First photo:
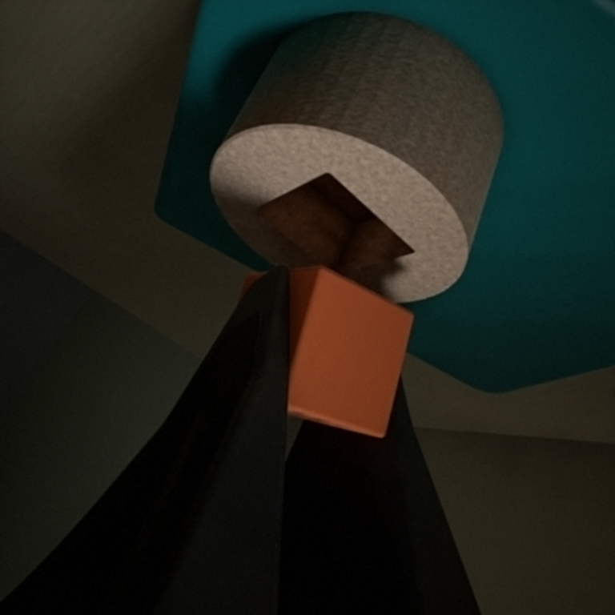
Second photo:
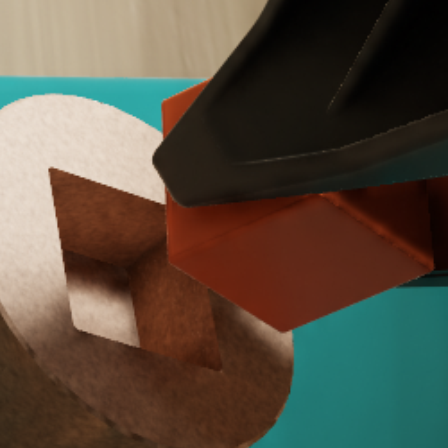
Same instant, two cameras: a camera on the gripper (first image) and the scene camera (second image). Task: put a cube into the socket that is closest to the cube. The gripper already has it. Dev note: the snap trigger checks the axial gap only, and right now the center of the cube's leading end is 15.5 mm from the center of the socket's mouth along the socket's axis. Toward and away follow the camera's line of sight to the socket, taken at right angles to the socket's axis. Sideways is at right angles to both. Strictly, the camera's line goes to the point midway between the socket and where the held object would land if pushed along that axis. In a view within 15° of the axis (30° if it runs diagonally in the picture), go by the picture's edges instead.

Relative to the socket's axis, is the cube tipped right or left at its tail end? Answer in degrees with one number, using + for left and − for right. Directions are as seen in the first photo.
-7
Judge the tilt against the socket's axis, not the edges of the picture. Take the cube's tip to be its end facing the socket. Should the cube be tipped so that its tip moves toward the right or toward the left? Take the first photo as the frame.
Its tip should move toward the right.
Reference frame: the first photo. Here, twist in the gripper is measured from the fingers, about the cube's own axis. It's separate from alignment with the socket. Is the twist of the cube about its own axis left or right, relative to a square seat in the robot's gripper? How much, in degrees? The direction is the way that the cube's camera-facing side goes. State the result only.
0°
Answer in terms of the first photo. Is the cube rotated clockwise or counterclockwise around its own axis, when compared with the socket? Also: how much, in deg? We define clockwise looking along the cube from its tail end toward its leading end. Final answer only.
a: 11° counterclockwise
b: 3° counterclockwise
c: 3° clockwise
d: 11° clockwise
c
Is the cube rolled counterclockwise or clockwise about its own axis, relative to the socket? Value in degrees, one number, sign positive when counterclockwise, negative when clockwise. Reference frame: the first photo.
-3
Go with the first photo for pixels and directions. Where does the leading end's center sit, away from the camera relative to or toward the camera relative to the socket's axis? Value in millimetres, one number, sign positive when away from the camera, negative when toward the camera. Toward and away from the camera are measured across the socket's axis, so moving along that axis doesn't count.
+1
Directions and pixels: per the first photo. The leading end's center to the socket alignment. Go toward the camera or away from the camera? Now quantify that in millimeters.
Toward, 1 mm
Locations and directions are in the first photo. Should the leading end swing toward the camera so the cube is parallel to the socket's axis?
No
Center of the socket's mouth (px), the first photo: (331, 230)
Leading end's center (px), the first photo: (328, 292)
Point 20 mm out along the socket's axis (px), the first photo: (302, 297)
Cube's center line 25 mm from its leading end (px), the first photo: (300, 394)
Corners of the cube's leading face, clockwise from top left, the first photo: (245, 272), (322, 263), (416, 312), (333, 313)
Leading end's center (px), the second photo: (220, 218)
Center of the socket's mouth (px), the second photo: (135, 269)
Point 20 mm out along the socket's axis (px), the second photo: (215, 203)
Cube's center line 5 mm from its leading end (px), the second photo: (245, 207)
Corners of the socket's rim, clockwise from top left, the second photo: (47, 165), (193, 213), (223, 373), (73, 328)
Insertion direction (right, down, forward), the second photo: [-0.60, 0.53, 0.60]
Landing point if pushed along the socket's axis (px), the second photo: (158, 268)
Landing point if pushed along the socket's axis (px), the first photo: (350, 240)
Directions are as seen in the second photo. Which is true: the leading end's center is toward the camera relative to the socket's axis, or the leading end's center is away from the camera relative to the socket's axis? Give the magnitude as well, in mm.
Away, 5 mm
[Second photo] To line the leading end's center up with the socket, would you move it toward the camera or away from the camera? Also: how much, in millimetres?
Toward, 5 mm
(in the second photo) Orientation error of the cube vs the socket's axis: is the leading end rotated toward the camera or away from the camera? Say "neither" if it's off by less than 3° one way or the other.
Toward
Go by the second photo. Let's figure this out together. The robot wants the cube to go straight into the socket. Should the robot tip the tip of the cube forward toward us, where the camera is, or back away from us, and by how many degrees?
Back away from us, 5 degrees.
